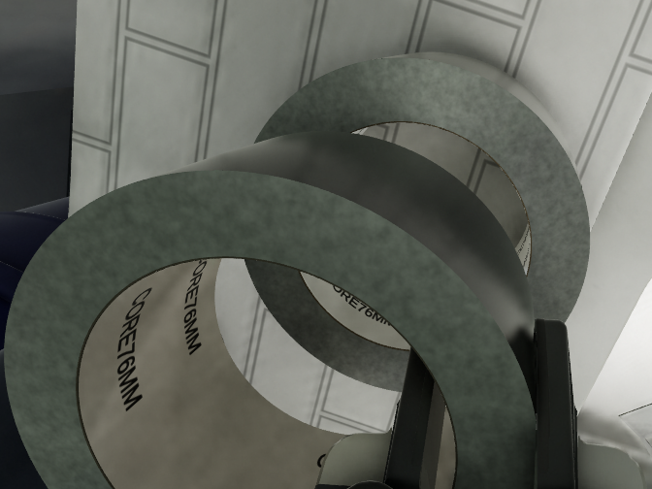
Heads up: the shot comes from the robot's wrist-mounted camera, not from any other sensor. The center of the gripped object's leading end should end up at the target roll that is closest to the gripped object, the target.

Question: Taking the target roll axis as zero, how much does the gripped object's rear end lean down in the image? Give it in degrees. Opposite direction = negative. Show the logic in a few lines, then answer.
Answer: Leading end at (344,323)
30 mm back along its center line: (302,384)
If it were straight, that would be at (302,388)
The difference has a component of 3.7 px up in the image
At about 3.62 px/mm, that's 3.7 / 3.62 = 1.0 mm
Its rear end leans asin(1.0 / 30) = 2° that way, so its leading end points down in the image
So: -2
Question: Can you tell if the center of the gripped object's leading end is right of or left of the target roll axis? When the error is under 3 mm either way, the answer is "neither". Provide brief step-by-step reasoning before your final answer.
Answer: Leading end at (344,323), target roll at (407,245)
Gap along the axis ≈ 24.7 mm
Pushed straight on, it lands at (369,285)
Its miss has a component of 40.9 px left
Scale that way ≈ 3.03 px/mm
Offset = 40.9 / 3.03 = 13.5 mm
So: left
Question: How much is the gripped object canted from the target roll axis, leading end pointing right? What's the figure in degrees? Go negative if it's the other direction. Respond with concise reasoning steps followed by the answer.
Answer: Leading end at (344,323)
30 mm back along its center line: (302,384)
If it were straight, that would be at (302,388)
The difference has a component of 0.2 px right
At about 4.13 px/mm, that's 0.2 / 4.13 = 0.0 mm
Its rear end leans asin(0.0 / 30) = 0° that way
So: 0
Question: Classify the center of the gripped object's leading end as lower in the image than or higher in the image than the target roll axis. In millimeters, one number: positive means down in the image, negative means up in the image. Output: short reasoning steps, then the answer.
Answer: Leading end at (344,323), target roll at (407,245)
Gap along the axis ≈ 24.7 mm
Pushed straight on, it lands at (369,285)
Its miss has a component of 41.8 px down in the image
Scale that way ≈ 2.84 px/mm
Offset = 41.8 / 2.84 = 14.7 mm
So: 14.7
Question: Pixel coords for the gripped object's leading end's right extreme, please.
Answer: (537,334)
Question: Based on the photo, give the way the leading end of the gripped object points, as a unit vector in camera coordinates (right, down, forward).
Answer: [0.11, -0.31, 0.94]
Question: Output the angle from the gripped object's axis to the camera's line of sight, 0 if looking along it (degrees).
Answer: 34
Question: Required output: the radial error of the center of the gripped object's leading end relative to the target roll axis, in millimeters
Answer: 20.0
